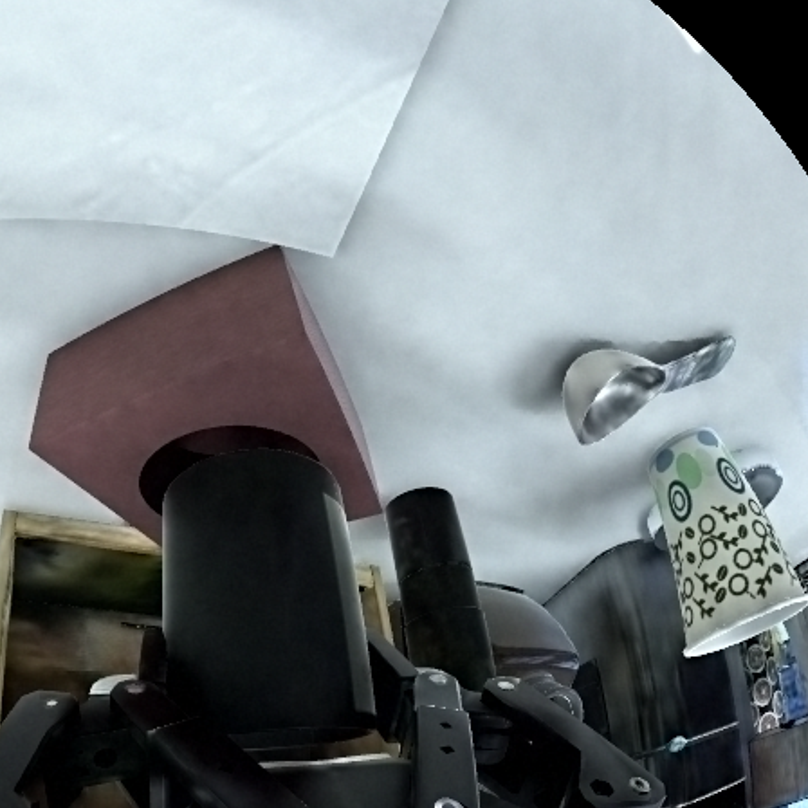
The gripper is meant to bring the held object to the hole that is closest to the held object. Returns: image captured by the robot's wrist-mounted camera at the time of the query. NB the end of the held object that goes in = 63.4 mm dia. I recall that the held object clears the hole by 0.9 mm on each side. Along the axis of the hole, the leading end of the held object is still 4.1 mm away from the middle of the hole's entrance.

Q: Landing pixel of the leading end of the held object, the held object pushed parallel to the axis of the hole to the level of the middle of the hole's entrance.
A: (250,489)

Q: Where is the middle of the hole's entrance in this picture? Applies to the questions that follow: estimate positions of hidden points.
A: (231,485)

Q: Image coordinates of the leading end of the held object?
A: (251,499)

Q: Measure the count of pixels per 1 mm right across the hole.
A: 2.8

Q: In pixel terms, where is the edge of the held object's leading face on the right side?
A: (337,493)

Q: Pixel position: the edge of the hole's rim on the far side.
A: (236,530)

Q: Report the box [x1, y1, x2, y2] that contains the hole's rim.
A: [138, 425, 323, 531]

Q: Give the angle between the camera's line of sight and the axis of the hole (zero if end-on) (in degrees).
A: 56

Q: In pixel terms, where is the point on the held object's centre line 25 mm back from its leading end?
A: (257,563)

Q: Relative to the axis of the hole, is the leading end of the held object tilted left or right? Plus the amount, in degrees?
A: 0°

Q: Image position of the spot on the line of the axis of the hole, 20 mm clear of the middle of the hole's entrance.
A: (235,535)

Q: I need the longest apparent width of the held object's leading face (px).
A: 174

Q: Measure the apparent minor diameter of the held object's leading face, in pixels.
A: 93

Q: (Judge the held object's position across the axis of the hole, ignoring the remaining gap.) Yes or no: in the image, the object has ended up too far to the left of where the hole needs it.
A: No
